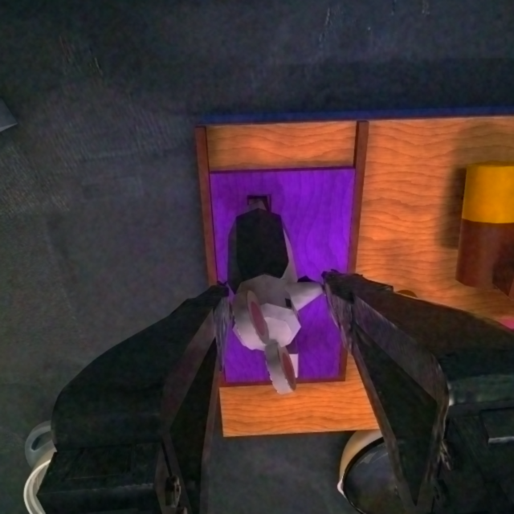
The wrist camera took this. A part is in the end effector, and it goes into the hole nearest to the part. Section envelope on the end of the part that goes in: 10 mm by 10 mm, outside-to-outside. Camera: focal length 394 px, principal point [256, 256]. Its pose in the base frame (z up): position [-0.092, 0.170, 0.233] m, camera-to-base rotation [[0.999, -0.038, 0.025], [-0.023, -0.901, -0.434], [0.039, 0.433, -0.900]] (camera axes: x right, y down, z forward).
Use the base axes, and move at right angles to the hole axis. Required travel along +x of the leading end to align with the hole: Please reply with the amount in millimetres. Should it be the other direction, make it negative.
1.7

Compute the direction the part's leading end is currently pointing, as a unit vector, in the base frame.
[0.00, 0.19, -0.98]

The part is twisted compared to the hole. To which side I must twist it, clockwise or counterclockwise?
Clockwise

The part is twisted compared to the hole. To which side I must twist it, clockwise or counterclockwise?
Clockwise

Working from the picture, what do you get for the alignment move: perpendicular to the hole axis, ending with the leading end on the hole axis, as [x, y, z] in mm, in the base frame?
[1.7, 0.2, 0.0]

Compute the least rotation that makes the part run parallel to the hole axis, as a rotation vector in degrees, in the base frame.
[-11, 0, 0]

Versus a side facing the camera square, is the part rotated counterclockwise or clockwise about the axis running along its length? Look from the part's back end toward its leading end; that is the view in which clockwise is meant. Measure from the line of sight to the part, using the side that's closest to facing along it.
Counterclockwise

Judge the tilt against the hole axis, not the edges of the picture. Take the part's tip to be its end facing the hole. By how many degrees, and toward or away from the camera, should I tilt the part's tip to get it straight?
11.1 degrees, away from the camera.

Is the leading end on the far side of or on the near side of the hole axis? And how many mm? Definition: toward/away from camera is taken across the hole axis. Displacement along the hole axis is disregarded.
0.0 mm

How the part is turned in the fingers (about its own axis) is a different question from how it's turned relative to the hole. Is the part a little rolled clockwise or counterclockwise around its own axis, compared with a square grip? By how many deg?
Counterclockwise, 18.1 degrees

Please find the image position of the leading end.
[256, 208]

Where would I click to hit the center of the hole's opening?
[259, 206]

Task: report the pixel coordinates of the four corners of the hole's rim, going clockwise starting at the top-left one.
[247, 196], [270, 195], [270, 216], [248, 217]

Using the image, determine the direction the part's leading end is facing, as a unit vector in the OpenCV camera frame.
[-0.04, -0.60, 0.80]

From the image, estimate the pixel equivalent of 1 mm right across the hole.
1.9

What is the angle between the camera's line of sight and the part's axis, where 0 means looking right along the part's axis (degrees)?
29.9 degrees

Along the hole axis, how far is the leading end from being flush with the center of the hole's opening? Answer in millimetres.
1.6 mm

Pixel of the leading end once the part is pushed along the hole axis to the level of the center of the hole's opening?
[256, 207]

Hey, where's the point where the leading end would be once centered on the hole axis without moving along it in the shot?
[259, 207]
